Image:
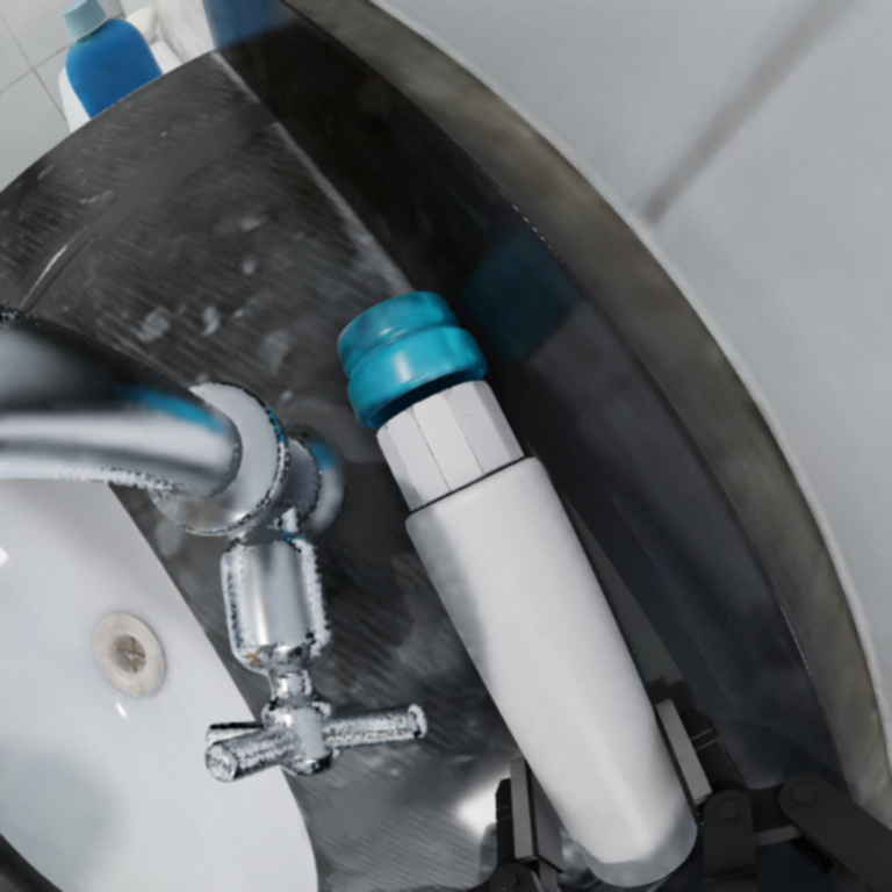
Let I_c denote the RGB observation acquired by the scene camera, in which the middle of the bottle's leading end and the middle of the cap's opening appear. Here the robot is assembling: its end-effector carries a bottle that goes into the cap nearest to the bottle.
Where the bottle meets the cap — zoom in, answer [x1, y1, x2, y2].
[150, 320, 690, 860]
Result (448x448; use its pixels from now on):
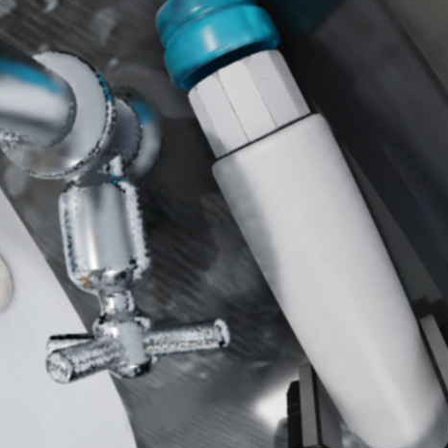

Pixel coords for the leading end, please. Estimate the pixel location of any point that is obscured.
(233, 74)

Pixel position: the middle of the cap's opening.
(229, 65)

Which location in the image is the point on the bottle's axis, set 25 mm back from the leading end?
(267, 143)

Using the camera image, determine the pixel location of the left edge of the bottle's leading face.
(188, 96)

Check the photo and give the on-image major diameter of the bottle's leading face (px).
102

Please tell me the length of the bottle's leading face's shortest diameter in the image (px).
20

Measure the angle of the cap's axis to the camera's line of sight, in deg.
78

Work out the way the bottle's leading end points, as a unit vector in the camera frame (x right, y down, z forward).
[-0.44, -0.89, 0.11]

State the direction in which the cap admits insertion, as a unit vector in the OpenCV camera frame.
[-0.42, -0.90, 0.10]

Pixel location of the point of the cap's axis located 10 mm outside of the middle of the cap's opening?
(241, 91)

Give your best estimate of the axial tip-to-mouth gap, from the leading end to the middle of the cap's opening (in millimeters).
4

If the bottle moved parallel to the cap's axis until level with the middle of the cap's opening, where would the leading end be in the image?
(229, 63)

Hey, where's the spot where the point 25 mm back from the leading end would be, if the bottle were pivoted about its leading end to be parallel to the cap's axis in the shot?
(266, 143)

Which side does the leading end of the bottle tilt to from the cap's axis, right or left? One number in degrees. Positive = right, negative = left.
-1

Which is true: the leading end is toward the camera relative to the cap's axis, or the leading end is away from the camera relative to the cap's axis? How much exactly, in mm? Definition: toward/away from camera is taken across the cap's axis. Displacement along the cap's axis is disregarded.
2 mm toward
